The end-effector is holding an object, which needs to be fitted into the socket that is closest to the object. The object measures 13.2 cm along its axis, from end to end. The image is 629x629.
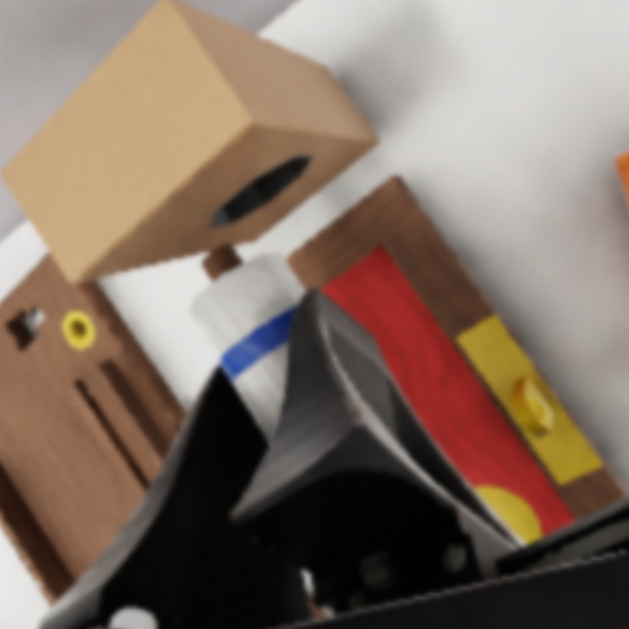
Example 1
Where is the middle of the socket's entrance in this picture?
(261, 192)
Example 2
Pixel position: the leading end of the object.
(216, 253)
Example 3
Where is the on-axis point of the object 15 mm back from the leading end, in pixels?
(249, 306)
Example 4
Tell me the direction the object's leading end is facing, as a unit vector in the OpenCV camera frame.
[-0.53, -0.83, 0.18]
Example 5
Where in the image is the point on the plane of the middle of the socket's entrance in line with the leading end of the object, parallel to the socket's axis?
(201, 232)
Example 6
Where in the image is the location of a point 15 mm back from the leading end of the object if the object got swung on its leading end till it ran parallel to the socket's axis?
(250, 305)
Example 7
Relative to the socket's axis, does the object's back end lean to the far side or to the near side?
Near side
